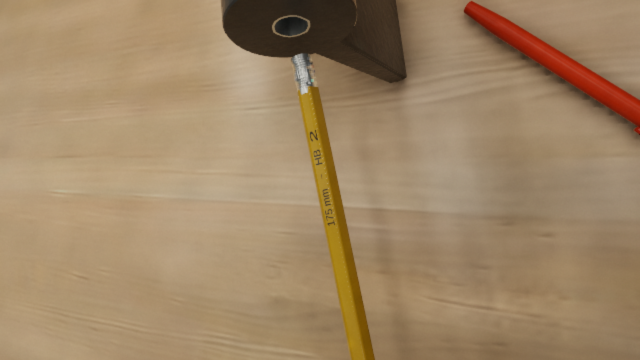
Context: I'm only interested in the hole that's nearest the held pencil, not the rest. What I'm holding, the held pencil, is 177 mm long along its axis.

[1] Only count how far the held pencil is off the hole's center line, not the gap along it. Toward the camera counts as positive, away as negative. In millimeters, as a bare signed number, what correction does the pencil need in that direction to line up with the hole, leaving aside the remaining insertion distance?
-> 5
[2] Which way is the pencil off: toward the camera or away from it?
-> Away from the camera, 5 mm.
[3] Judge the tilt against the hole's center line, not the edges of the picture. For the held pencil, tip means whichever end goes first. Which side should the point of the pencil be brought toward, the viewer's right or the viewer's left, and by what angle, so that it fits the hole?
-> The viewer's right, 5°
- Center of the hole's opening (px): (291, 26)
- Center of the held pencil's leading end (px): (301, 58)
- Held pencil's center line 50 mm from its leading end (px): (329, 196)
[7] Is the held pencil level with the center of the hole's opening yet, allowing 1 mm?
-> No
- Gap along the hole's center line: 9 mm
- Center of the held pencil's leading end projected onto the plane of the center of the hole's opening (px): (298, 34)
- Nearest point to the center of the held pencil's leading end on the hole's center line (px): (293, 52)
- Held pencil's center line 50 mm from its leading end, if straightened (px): (316, 198)
